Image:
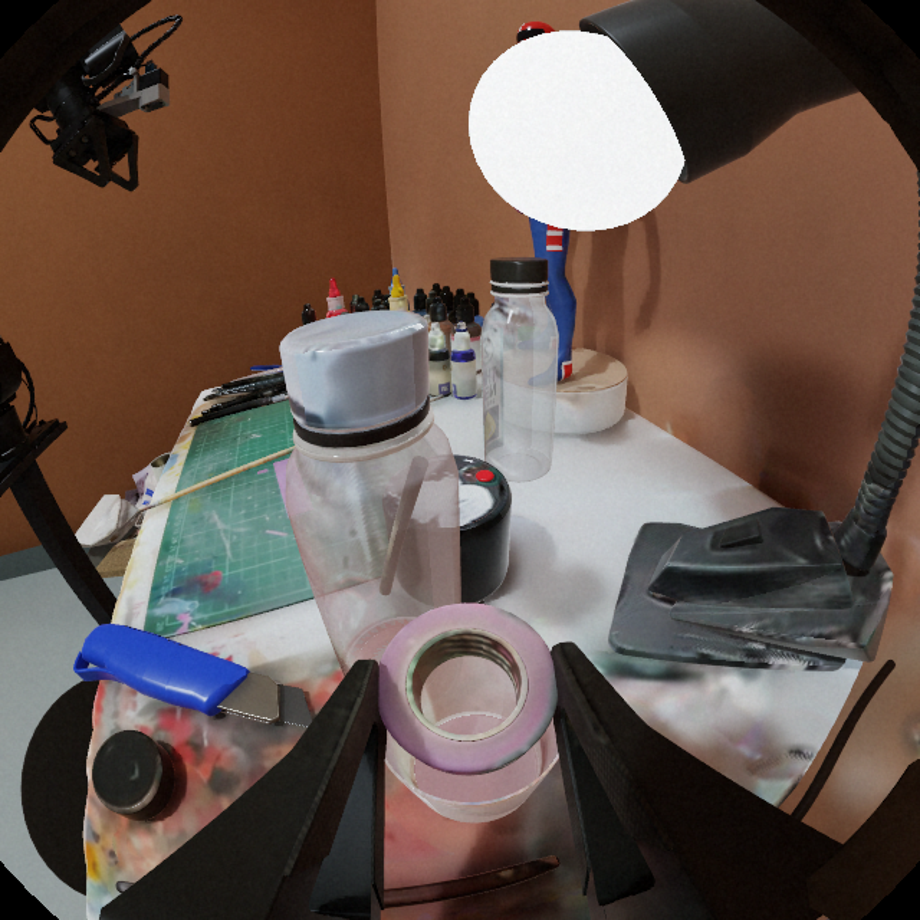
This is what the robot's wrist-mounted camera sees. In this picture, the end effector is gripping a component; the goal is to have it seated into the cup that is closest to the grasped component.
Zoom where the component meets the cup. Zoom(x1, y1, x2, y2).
zoom(290, 530, 630, 870)
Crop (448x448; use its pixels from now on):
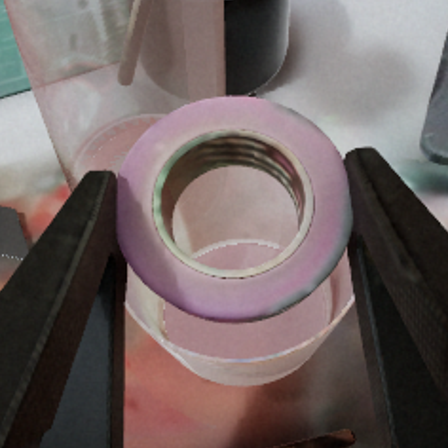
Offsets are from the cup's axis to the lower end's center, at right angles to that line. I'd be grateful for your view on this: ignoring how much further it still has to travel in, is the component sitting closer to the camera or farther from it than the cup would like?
farther
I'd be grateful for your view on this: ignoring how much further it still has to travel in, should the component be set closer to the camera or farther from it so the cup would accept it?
closer
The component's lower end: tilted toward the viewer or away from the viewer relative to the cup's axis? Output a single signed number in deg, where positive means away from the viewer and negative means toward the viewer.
13
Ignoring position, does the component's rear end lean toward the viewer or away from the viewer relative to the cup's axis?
Toward
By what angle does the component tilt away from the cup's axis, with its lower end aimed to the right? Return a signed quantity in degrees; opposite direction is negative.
0
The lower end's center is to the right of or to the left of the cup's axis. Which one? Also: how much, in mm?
Left, 0.4 mm
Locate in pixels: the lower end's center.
(234, 222)
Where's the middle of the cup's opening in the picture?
(238, 240)
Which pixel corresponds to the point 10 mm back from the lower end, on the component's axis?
(233, 210)
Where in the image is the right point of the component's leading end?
(339, 210)
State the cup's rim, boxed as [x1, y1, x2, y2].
[113, 140, 364, 357]
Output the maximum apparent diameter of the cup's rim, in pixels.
253 px
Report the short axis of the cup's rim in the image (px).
216 px
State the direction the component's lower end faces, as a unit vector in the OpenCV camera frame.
[0.04, 0.71, 0.70]
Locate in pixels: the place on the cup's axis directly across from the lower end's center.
(237, 227)
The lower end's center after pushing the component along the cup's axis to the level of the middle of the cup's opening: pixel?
(236, 235)
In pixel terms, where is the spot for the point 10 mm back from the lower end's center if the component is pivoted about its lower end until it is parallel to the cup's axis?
(233, 200)
